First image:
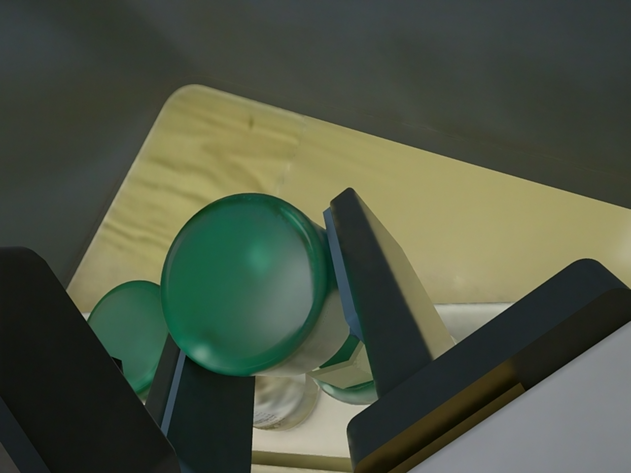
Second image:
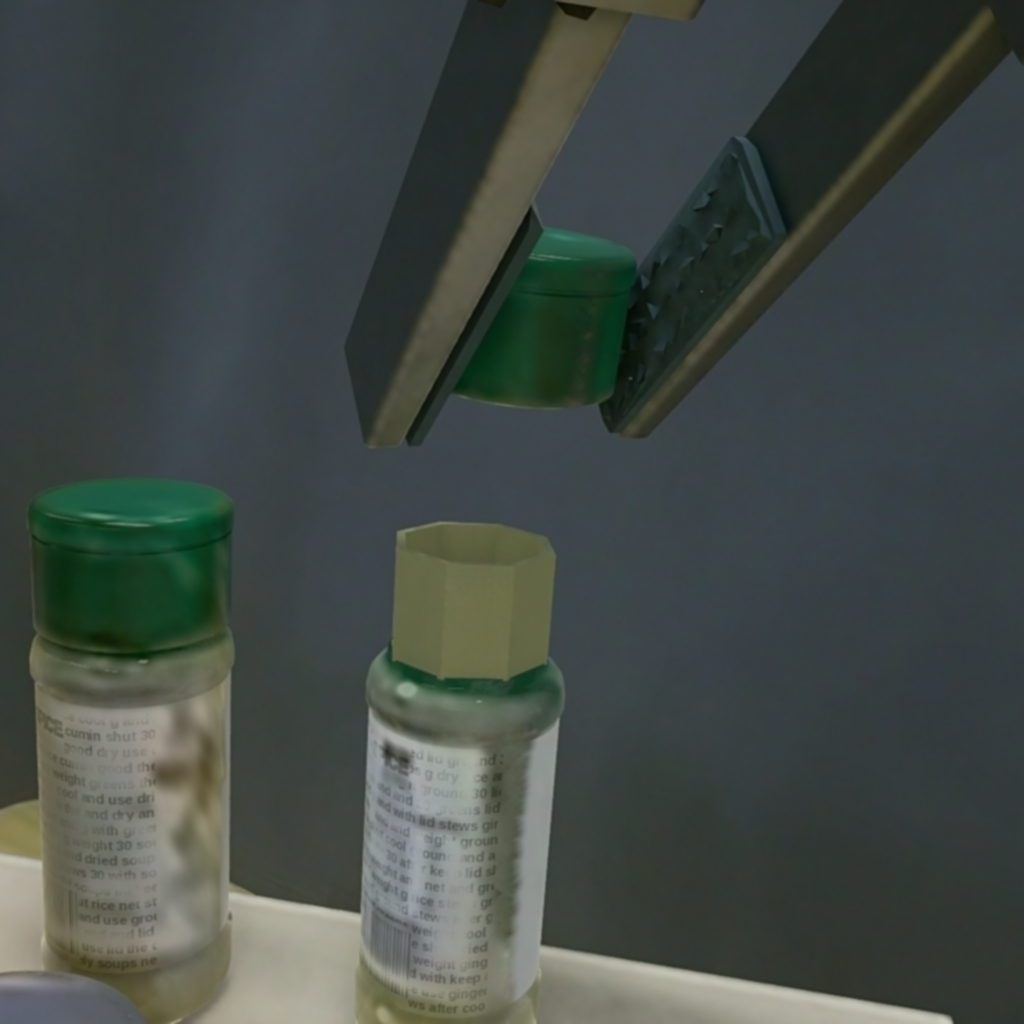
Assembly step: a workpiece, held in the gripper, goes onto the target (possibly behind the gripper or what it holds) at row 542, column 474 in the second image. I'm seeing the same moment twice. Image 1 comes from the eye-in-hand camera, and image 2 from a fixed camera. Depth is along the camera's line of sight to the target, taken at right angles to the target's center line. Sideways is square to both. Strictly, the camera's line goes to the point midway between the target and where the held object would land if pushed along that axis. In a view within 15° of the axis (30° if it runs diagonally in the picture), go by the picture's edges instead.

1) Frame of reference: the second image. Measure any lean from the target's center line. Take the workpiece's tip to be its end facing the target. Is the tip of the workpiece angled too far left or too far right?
Too far left
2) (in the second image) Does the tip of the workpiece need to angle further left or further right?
Further right
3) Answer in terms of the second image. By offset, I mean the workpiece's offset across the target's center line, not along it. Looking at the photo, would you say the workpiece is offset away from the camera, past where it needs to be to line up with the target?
No
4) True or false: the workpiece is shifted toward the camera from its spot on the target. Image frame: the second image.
True
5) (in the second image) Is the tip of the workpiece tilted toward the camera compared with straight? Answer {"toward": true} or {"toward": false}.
{"toward": false}
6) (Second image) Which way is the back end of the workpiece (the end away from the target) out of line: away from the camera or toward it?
Toward it
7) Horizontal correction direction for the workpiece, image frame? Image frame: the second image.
left
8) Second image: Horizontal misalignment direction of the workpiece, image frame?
right
